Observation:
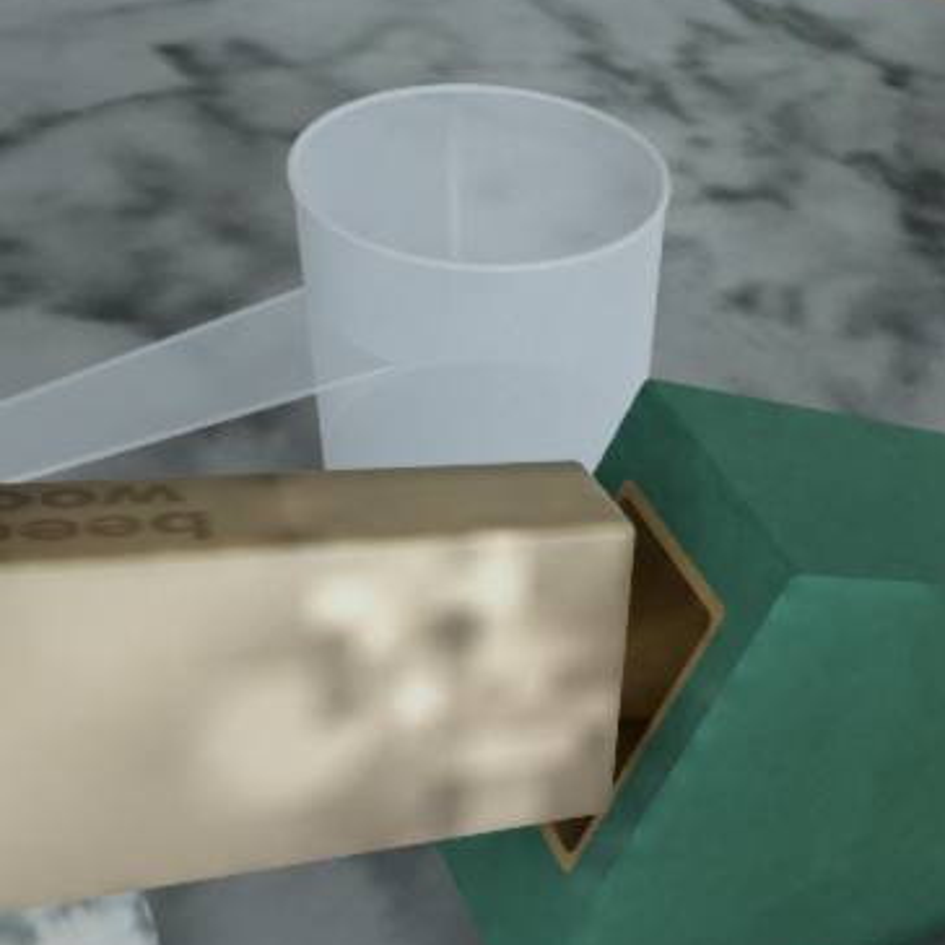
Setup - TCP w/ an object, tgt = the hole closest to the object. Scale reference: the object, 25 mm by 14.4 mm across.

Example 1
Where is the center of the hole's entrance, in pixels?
(597,674)

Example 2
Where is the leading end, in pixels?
(597,633)

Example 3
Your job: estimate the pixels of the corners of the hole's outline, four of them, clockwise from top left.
(625,492), (714,618), (569,857), (495,723)

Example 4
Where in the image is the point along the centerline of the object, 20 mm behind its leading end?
(328,660)

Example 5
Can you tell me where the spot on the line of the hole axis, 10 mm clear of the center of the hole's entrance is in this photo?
(496,674)

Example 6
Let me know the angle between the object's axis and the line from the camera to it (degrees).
73

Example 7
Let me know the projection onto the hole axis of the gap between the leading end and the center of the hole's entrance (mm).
7.7

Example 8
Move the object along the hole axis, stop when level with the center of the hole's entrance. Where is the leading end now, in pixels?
(673,635)

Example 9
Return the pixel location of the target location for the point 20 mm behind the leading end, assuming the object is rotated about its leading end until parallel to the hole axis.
(359,626)

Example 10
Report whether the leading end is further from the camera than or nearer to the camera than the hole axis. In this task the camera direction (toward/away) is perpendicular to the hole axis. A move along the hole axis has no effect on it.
nearer

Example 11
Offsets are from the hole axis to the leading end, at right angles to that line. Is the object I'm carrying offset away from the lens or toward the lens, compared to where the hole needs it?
It's offset toward the lens.

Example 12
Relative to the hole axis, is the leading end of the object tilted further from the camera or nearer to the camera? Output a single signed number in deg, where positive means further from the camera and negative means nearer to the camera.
-19

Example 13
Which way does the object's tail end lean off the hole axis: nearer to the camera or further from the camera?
further

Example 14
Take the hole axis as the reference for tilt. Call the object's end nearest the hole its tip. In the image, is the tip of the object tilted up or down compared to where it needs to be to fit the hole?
up

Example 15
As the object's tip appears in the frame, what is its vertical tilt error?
Tip tilted up

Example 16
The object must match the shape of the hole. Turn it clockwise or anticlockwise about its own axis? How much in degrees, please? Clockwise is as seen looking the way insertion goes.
16° clockwise

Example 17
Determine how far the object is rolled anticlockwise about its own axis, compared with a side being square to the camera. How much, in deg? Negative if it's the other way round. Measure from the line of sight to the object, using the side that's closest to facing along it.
-28
